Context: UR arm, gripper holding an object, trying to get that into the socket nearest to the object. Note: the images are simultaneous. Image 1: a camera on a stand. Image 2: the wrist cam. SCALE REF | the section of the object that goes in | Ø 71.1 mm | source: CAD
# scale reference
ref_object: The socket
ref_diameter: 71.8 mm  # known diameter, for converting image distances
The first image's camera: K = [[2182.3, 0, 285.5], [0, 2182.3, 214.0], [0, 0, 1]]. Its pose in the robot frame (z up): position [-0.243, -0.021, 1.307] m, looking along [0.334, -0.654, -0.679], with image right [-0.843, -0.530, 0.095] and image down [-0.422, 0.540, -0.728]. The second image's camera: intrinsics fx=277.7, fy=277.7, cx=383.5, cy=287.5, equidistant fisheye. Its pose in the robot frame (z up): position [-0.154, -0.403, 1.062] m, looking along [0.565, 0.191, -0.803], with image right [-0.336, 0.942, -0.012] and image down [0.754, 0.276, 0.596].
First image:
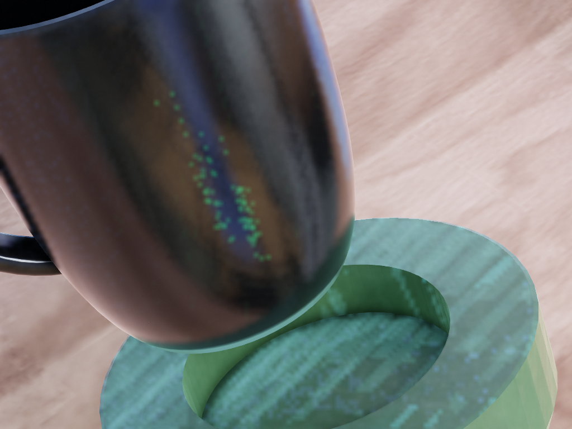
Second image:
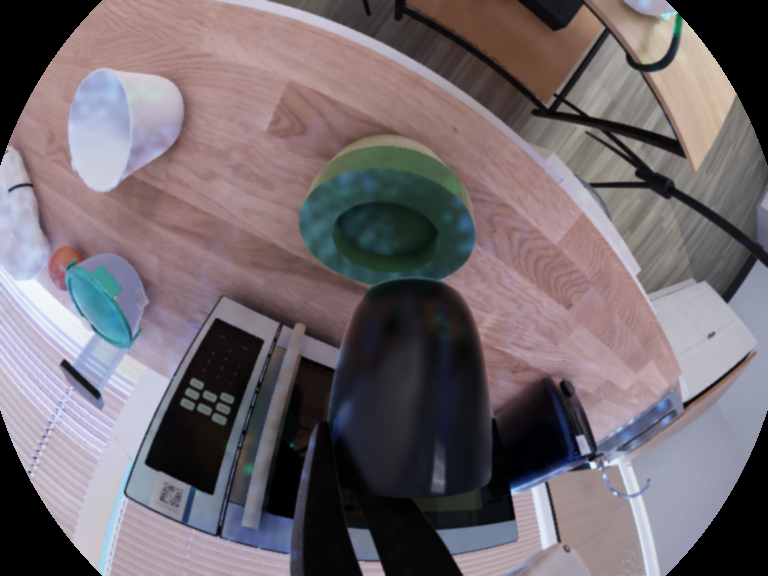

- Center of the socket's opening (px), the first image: (314, 347)
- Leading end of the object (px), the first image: (237, 276)
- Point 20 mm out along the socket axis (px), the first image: (294, 285)
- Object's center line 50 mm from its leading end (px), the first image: (162, 111)
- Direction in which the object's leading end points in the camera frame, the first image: [0.34, 0.78, 0.53]
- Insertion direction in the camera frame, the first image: [0.27, 0.82, 0.51]
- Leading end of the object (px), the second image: (412, 299)
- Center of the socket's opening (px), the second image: (385, 242)
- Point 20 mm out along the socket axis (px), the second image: (381, 267)
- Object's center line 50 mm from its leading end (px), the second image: (410, 384)
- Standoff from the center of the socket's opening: 38.7 mm
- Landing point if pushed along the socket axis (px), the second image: (416, 248)
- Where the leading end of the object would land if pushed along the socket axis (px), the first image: (281, 398)
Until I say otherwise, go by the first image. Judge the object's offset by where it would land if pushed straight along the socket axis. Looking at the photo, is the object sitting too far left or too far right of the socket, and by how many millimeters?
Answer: Too far left, 12.4 mm
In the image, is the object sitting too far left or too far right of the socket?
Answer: Left
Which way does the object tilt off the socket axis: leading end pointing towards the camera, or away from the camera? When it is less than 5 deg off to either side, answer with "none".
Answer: none
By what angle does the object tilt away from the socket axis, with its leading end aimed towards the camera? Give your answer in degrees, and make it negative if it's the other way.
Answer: -2
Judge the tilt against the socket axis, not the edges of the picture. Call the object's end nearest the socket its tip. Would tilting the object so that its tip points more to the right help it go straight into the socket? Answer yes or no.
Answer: no
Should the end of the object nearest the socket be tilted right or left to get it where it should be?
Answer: left
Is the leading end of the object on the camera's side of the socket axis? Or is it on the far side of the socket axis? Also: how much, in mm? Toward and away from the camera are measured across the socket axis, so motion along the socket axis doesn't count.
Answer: Camera's side, 16.9 mm
